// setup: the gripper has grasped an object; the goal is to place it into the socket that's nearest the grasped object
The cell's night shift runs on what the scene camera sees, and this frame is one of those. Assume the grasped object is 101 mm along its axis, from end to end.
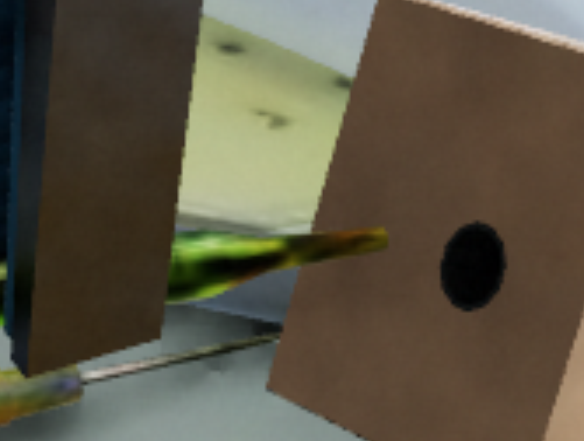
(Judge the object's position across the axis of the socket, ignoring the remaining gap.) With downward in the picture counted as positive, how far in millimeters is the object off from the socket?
-1.4 mm
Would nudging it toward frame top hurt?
Yes
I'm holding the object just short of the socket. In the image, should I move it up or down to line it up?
down
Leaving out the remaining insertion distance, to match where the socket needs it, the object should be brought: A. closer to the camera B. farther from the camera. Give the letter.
A
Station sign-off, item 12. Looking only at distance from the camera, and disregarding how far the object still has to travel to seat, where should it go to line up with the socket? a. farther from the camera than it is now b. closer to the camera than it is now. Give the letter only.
b
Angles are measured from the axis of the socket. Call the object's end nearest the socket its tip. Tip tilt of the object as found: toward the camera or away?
As found, the tip is tilted 7° toward the camera.
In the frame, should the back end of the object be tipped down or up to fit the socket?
up
